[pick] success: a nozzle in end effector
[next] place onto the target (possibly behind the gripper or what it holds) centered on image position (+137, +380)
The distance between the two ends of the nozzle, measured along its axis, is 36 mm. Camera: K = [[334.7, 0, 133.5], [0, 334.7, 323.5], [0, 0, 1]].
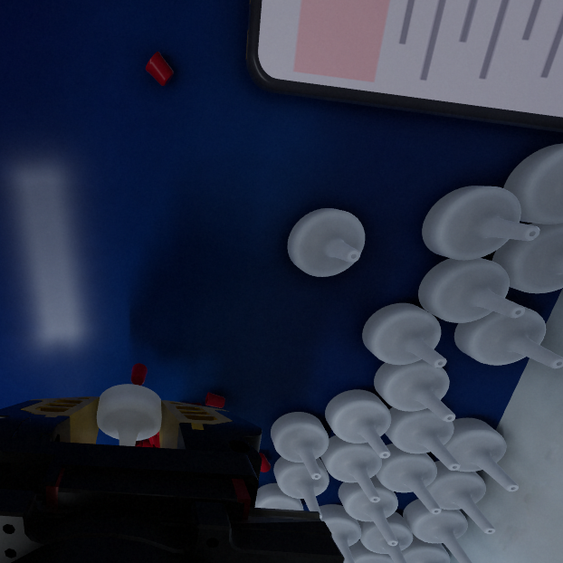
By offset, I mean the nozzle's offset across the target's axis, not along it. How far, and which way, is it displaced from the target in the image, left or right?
0.8 mm left
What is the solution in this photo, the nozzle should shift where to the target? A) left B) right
B
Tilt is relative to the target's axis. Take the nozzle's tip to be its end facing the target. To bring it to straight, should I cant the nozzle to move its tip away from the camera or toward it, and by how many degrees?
Tip away from the camera, 16°
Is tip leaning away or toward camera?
toward
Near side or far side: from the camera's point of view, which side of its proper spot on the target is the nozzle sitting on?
Far side
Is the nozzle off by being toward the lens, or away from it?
Away from the lens, 9.6 mm.
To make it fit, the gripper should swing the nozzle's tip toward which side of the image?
Right
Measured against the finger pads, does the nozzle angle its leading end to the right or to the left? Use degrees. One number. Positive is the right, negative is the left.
0
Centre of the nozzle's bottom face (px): (130,404)
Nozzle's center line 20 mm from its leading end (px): (127,440)
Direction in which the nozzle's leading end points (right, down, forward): [0.06, -0.65, 0.76]
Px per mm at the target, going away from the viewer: 1.7
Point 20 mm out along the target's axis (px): (132,404)
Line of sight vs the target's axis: 34°
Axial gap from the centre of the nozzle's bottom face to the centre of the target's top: 7.7 mm
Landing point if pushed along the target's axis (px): (132,395)
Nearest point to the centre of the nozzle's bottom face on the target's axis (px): (135,389)
